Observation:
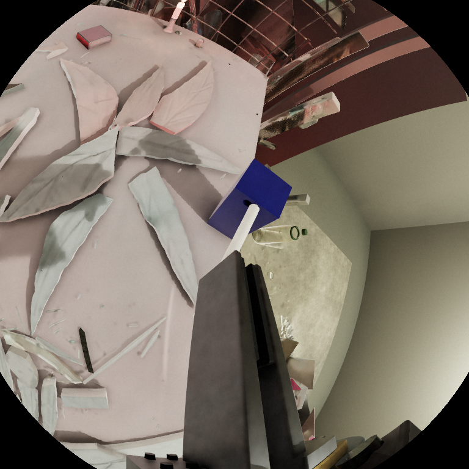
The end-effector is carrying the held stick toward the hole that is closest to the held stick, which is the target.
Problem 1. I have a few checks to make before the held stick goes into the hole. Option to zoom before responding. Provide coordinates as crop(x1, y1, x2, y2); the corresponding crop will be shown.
crop(210, 170, 310, 270)
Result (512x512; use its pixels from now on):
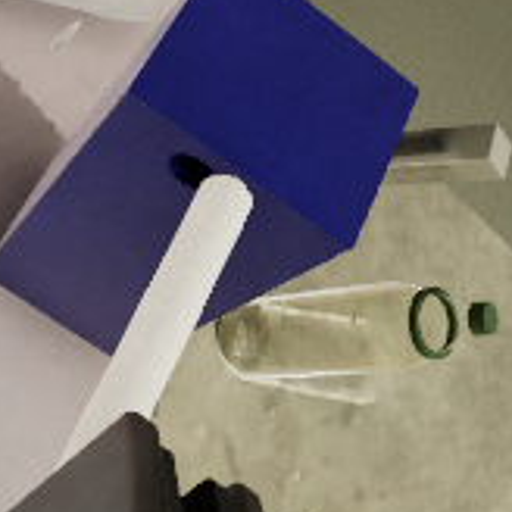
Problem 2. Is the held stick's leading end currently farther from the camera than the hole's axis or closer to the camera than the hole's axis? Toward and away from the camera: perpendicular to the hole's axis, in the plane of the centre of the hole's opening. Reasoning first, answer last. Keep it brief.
Leading end at (232, 184), hole at (192, 172)
Gap along the axis ≈ 4.3 mm
Pushed straight in, it lands at (245, 160)
Its miss has a component of 36.5 px closer to the camera
Scale that way ≈ 4.0 px/mm
Offset = 36.5 / 4.0 = 9.1 mm
Final answer: Closer
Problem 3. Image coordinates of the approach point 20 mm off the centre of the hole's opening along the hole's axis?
(127, 286)
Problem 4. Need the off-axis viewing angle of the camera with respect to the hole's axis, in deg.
58°
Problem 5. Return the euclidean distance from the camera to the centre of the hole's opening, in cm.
13.4 cm
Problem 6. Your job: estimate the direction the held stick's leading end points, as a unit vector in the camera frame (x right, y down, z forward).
[0.43, -0.84, 0.32]
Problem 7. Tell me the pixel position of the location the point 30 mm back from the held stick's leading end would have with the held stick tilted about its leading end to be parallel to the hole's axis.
(127, 378)
